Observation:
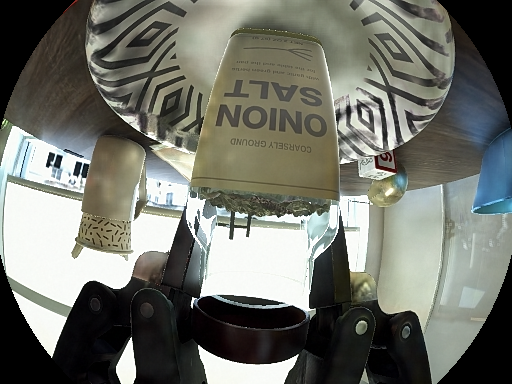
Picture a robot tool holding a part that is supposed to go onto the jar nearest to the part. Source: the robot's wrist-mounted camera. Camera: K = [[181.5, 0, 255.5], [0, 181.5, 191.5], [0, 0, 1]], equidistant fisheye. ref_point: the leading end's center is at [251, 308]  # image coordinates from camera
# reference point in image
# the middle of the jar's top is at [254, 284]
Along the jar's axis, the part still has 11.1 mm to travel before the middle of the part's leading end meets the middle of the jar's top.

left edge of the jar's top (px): [201, 277]
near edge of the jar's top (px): [252, 308]
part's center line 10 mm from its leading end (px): [248, 330]
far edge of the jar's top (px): [256, 271]
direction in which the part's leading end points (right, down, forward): [0.13, -0.93, 0.34]
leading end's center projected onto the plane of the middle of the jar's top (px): [254, 282]
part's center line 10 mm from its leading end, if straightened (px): [249, 329]
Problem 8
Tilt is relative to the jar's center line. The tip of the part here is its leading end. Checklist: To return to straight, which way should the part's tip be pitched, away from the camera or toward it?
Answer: The tip should be pitched 10° toward the camera.
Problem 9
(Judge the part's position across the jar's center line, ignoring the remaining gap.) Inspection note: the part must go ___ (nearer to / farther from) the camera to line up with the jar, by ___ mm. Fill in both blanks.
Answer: Nearer to, 3.0 mm
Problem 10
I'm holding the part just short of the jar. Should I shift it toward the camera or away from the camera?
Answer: I should shift it toward the camera.
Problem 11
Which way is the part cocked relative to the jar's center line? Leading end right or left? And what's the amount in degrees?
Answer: 2° right
